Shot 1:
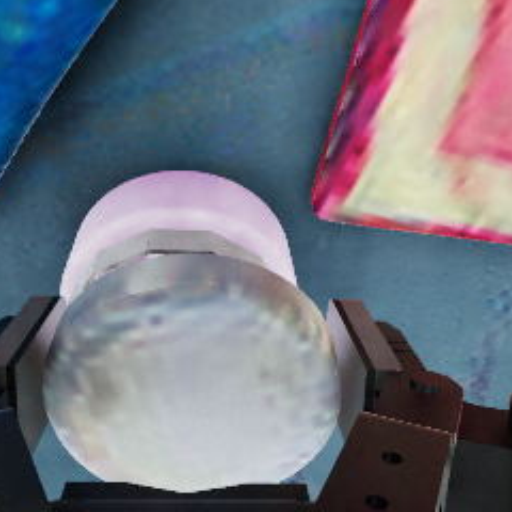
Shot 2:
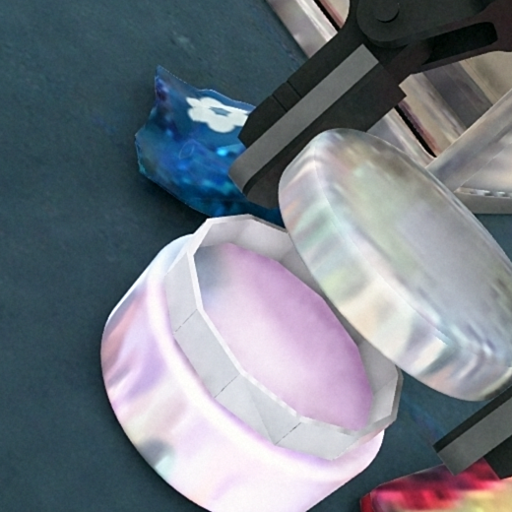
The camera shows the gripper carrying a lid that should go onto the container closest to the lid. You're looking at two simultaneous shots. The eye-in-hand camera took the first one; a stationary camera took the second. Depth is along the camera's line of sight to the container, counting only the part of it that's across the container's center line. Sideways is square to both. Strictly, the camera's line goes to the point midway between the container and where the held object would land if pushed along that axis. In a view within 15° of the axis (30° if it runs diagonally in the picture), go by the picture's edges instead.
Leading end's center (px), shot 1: [194, 370]
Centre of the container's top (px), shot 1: [176, 337]
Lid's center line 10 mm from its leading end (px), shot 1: [192, 406]
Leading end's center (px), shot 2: [396, 271]
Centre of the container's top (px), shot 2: [300, 317]
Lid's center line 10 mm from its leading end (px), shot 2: [432, 239]
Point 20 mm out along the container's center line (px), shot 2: [365, 255]
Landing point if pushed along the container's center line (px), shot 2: [335, 327]
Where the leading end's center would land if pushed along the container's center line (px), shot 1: [195, 310]
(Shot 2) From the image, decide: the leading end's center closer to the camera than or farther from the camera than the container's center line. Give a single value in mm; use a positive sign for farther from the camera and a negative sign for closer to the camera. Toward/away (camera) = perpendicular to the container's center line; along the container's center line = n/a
+7.5
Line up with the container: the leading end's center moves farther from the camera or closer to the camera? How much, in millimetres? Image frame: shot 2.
Closer, 7.5 mm
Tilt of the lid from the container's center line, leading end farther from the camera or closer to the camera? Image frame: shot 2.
Closer
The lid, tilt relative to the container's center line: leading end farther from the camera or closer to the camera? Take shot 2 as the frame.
Closer
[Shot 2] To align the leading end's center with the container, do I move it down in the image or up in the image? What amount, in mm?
Up, 6.3 mm
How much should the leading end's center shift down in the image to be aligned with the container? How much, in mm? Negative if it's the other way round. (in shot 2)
-6.3
